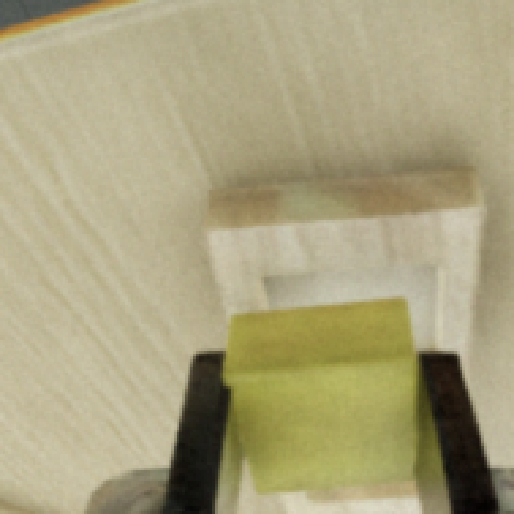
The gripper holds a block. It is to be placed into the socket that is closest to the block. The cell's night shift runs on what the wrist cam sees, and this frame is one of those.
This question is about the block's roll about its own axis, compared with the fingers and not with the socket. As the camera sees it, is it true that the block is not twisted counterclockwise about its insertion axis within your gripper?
No
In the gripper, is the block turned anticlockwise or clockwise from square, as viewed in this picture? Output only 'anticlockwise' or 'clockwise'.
anticlockwise
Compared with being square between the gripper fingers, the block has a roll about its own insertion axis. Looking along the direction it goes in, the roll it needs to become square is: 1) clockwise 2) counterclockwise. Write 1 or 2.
1
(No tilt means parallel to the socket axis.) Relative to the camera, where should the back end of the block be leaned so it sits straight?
Away from the camera
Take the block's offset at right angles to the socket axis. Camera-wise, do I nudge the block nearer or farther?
farther
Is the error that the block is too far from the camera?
No
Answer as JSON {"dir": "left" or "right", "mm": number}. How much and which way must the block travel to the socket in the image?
{"dir": "right", "mm": 5.7}
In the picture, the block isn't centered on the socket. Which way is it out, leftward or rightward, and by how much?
Leftward, 5.7 mm
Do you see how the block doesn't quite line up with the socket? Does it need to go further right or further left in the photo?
It needs to go further right.
